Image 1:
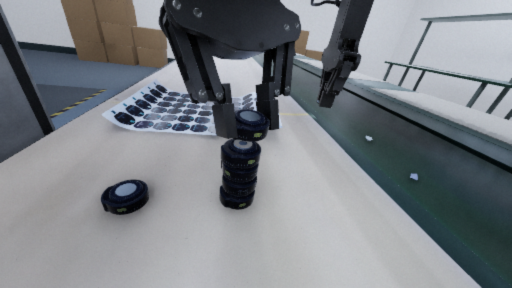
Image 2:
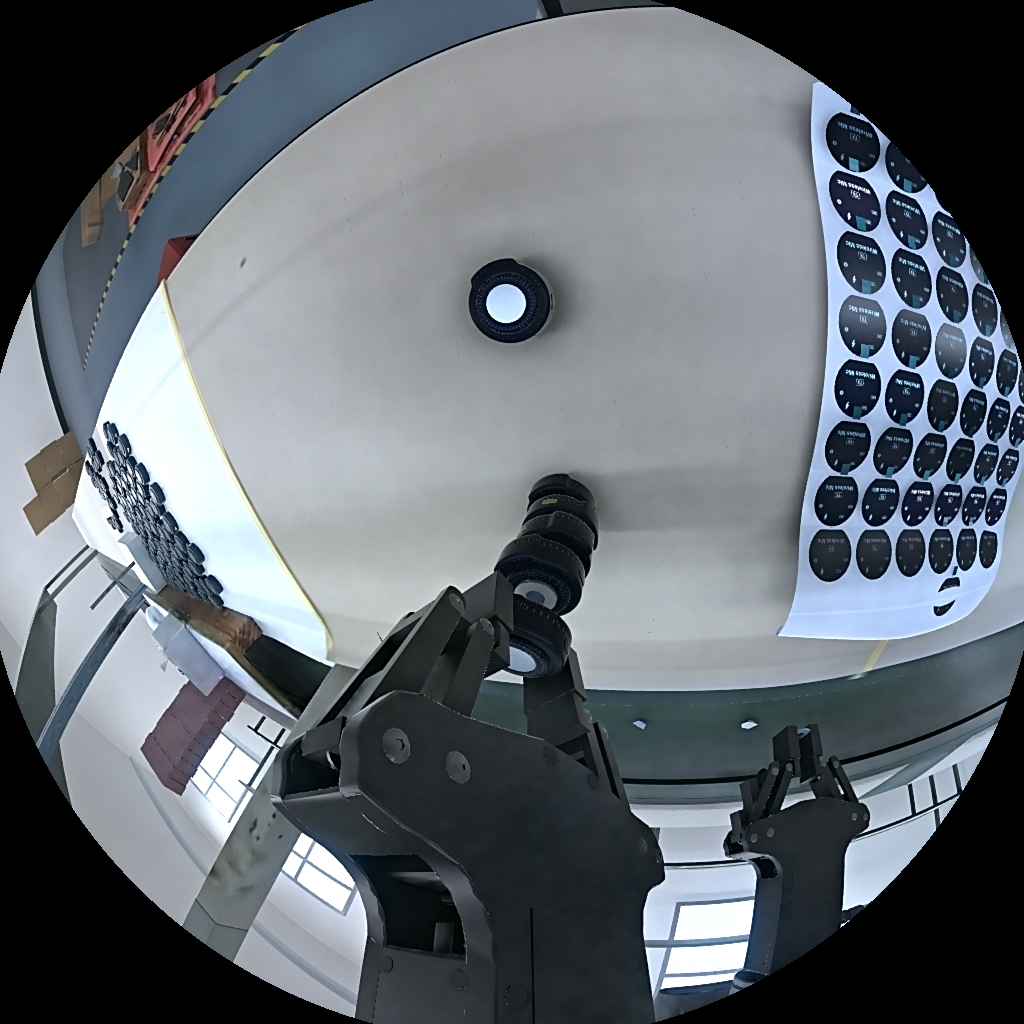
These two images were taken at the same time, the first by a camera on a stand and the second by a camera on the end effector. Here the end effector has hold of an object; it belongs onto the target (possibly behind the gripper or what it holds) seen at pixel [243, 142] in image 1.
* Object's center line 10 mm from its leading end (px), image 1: (248, 118)
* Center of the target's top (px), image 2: (534, 598)
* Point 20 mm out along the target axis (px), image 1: (245, 118)
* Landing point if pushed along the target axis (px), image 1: (245, 143)
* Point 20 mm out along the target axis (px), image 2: (519, 646)
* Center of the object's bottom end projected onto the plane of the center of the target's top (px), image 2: (533, 601)
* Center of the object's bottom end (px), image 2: (525, 625)
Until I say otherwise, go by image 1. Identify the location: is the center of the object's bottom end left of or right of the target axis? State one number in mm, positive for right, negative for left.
1.5
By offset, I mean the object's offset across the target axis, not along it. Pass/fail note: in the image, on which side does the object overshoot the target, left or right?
Right
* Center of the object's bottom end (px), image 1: (246, 130)
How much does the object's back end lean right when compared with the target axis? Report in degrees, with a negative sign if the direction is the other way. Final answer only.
3
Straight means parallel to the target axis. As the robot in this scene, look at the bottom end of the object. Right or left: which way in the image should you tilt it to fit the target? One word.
right
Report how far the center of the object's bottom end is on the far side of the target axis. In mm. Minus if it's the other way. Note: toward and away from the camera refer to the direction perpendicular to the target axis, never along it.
-0.7
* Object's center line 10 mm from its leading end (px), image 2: (514, 651)
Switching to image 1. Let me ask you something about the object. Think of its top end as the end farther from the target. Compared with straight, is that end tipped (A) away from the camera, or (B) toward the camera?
B
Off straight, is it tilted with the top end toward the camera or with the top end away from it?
Top toward
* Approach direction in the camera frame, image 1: [-0.12, 0.86, 0.49]
